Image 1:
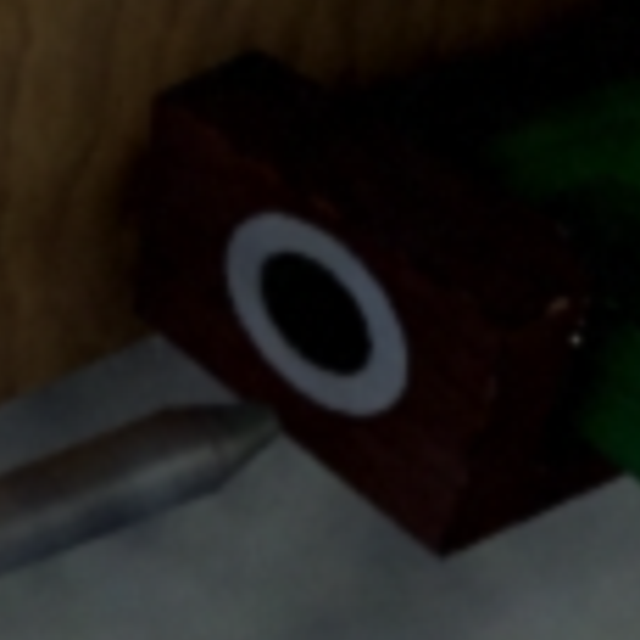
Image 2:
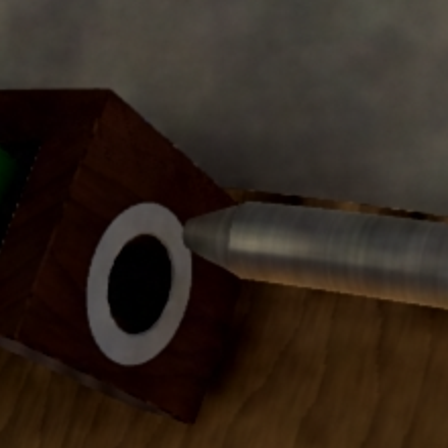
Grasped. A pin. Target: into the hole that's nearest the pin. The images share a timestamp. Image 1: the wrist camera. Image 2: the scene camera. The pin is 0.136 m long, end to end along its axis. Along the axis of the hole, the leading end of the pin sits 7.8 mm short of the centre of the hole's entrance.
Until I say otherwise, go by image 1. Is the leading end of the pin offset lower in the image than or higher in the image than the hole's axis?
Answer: Lower
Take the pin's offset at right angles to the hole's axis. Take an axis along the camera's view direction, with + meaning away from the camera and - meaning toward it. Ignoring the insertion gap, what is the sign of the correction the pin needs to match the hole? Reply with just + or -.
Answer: -
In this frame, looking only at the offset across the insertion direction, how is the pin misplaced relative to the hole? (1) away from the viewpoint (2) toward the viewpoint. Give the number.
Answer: 1
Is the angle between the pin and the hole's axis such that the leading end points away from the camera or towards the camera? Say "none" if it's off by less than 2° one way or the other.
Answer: Towards
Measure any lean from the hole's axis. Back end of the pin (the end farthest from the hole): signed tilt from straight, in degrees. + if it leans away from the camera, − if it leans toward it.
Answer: 6°
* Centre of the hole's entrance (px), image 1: (313, 313)
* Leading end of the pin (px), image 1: (270, 418)
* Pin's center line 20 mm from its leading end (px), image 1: (69, 497)
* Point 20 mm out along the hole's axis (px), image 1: (125, 398)
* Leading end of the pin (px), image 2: (188, 233)
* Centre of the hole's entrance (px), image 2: (141, 284)
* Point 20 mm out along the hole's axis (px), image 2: (276, 310)
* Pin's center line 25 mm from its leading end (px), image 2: (388, 257)
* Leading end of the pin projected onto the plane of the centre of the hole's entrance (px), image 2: (137, 226)
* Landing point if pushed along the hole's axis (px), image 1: (343, 385)
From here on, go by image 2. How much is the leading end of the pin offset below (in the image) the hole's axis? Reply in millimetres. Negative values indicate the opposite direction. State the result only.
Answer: -7
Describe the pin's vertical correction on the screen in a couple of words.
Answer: Move it down
